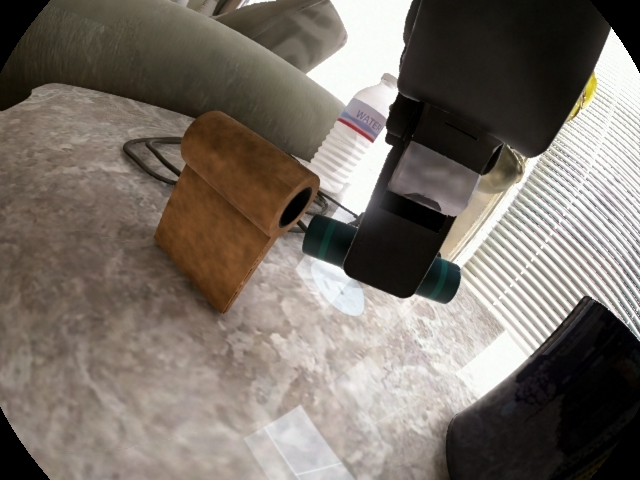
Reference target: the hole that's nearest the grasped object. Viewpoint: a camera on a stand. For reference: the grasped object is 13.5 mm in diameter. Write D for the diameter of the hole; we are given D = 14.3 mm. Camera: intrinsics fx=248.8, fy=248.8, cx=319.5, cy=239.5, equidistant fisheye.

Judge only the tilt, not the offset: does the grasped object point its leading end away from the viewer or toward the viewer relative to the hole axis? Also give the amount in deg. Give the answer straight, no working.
0°
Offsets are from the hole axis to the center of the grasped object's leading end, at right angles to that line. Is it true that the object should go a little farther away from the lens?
No
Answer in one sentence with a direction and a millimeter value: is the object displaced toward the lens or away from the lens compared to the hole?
It is displaced 1.8 mm away from the lens.
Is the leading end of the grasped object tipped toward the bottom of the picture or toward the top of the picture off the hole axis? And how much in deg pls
down, 18°
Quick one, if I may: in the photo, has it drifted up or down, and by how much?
Down, 3.7 mm
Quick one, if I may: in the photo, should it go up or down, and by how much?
Up, 3.7 mm
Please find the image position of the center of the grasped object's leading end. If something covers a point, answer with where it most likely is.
[308, 232]
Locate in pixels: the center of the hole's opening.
[295, 207]
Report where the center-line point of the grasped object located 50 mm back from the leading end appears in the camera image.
[453, 285]
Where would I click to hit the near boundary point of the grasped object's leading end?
[304, 230]
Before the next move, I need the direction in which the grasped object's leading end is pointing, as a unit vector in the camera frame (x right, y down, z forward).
[-0.93, -0.34, 0.14]
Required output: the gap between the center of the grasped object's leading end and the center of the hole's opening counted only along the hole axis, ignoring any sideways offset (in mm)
7.9 mm
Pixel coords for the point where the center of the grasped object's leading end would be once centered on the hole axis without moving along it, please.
[315, 222]
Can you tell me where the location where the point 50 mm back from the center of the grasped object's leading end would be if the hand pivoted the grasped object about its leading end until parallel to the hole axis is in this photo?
[429, 329]
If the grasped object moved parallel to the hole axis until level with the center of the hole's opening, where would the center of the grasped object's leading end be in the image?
[290, 218]
